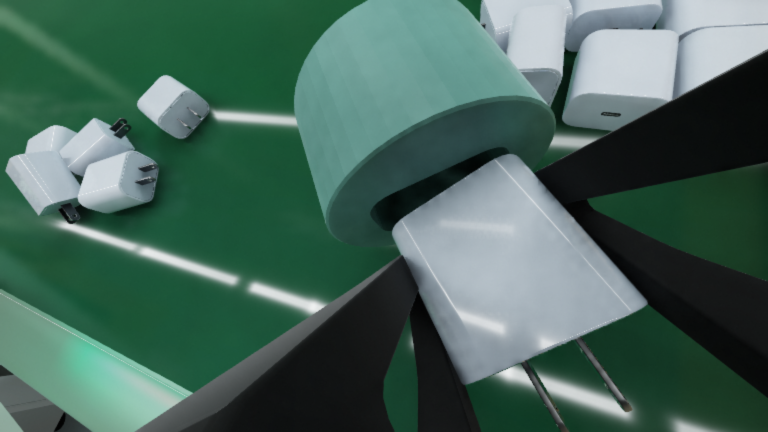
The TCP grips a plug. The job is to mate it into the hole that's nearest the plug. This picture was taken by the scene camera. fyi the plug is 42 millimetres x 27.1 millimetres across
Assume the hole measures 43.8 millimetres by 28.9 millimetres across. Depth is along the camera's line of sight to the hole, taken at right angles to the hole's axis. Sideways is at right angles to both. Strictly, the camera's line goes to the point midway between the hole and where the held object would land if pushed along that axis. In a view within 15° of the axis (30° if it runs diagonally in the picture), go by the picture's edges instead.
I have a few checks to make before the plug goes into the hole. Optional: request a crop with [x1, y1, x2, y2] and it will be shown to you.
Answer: [310, 42, 700, 432]
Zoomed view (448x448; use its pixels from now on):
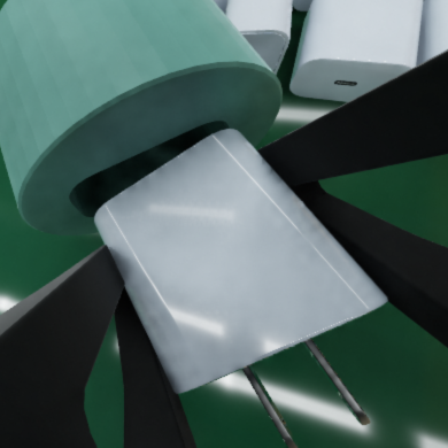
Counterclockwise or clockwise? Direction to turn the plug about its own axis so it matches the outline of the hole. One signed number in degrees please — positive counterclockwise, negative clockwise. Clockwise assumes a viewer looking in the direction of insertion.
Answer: -11.1
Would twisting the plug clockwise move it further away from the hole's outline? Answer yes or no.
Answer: No
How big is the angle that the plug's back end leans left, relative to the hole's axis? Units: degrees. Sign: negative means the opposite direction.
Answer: -4.6
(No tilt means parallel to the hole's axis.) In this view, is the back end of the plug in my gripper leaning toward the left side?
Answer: No
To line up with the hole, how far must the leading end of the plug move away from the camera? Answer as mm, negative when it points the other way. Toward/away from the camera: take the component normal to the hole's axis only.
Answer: -2
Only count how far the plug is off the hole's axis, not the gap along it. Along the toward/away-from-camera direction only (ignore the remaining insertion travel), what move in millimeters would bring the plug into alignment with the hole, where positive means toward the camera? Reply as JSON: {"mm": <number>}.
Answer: {"mm": 2}
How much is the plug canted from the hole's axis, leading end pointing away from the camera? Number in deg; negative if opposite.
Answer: 4.3
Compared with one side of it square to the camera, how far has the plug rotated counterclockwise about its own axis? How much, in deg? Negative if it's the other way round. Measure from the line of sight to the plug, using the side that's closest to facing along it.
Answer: 0.9
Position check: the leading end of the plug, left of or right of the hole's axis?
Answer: right
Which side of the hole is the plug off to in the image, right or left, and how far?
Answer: Right, 3 mm
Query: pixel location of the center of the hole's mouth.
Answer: [149, 176]
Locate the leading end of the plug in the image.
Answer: [167, 187]
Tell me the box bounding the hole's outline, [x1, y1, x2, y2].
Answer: [70, 121, 228, 217]
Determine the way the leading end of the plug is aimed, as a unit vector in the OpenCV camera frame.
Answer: [-0.37, -0.79, 0.49]
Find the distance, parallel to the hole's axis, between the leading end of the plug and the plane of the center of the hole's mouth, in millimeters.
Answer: 5 mm
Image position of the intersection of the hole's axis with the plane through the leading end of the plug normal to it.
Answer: [156, 190]
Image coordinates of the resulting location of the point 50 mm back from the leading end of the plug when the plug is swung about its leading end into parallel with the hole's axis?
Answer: [274, 390]
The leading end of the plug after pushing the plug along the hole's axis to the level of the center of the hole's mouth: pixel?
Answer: [160, 173]
